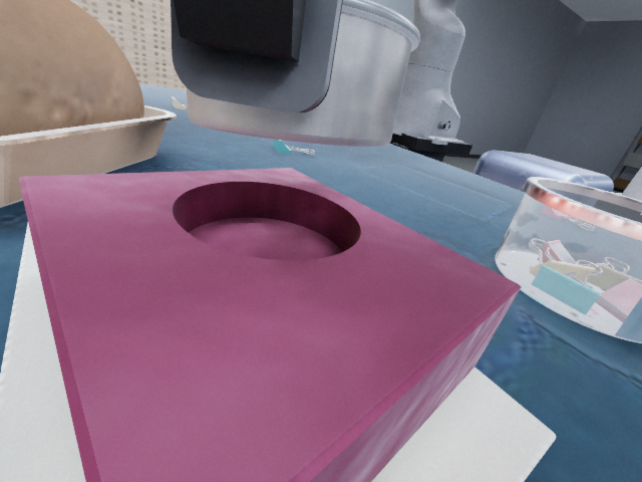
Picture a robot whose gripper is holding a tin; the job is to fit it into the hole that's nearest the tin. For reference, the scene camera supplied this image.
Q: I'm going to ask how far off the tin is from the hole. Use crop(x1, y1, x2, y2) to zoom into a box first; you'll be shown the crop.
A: crop(40, 10, 430, 400)
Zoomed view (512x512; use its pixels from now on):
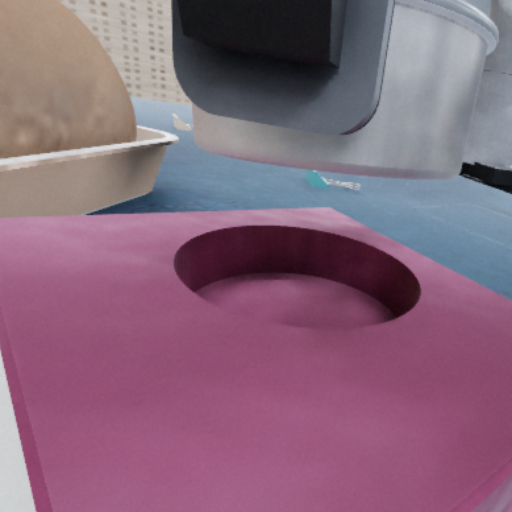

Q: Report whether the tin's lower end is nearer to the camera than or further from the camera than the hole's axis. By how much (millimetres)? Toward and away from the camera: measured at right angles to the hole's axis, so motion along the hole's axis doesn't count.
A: Nearer, 0.4 mm

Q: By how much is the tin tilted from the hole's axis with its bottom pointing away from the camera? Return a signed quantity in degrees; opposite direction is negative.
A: -5.0

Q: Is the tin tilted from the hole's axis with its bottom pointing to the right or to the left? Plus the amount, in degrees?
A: Right, 4.0°
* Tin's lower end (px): (332, 161)
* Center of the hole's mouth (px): (304, 265)
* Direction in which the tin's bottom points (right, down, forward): [-0.11, 0.92, 0.38]
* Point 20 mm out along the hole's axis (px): (317, 166)
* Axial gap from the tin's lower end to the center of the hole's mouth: 21.5 mm
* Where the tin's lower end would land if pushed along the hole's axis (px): (316, 267)
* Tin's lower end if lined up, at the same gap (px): (318, 158)
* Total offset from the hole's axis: 2.6 mm
